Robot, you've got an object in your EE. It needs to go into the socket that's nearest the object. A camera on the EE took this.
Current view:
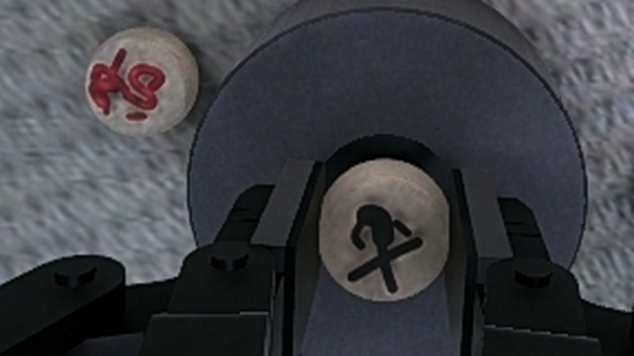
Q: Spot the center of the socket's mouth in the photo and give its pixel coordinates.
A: (385, 202)
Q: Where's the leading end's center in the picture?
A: (385, 216)
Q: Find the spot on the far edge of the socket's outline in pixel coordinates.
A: (379, 267)
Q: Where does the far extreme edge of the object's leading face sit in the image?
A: (379, 274)
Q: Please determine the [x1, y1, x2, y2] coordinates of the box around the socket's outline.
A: [313, 134, 458, 267]
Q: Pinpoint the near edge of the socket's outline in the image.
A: (392, 134)
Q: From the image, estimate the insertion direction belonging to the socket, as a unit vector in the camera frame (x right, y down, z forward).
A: [0.04, -0.22, 0.98]
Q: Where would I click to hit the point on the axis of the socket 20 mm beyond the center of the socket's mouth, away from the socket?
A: (380, 255)
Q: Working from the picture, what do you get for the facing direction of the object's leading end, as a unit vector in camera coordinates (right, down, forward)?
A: [0.02, -0.14, 0.99]
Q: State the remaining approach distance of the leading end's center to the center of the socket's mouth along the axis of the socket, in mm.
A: 12 mm
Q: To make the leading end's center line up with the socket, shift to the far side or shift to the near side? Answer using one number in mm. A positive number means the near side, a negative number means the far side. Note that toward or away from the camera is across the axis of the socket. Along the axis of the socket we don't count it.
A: -3
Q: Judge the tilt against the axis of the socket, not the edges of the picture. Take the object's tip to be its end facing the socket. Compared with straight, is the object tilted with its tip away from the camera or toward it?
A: It's tilted with its tip away from the camera.
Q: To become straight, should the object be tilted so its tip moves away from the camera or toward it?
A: It should be tilted so its tip moves toward the camera.
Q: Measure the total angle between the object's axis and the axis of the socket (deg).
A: 4
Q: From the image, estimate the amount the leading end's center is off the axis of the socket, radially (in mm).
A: 3
